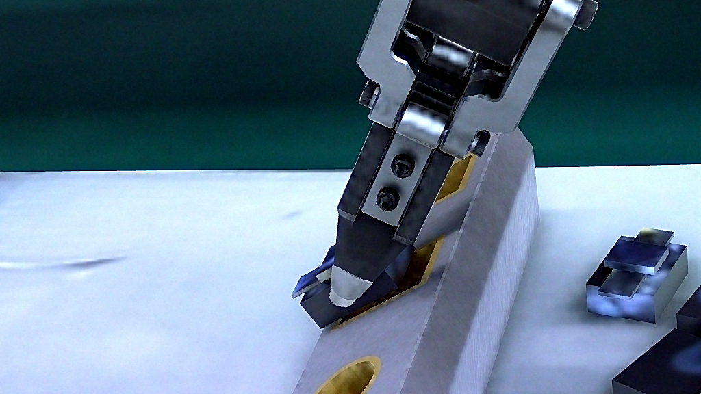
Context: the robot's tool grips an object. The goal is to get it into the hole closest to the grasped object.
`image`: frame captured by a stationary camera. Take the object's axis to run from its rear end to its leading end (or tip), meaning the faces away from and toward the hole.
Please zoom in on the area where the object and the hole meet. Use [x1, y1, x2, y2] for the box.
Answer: [190, 90, 460, 360]
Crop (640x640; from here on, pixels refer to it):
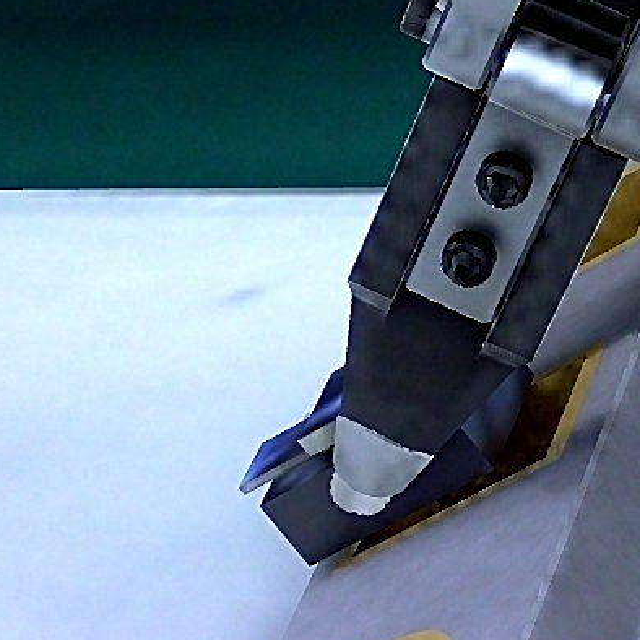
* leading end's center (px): [422, 470]
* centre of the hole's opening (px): [470, 456]
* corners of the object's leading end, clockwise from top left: [355, 471], [534, 375], [494, 469], [309, 566]
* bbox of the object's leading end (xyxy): [309, 375, 534, 566]
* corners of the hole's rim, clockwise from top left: [400, 455], [586, 356], [545, 457], [352, 557]
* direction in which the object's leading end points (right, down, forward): [0.60, 0.75, 0.26]
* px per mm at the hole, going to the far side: 3.0
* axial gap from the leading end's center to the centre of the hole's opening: 2 mm
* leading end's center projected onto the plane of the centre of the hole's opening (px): [431, 481]
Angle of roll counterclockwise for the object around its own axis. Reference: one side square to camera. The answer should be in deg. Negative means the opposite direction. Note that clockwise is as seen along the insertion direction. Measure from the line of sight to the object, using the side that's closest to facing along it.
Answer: -32
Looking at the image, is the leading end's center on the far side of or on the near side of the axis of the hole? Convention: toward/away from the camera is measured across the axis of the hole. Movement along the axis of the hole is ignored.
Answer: far side
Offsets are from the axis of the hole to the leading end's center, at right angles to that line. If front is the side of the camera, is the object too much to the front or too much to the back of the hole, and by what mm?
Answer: Too much to the back, 2 mm.
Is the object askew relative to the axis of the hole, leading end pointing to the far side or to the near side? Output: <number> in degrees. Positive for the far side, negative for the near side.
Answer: 0
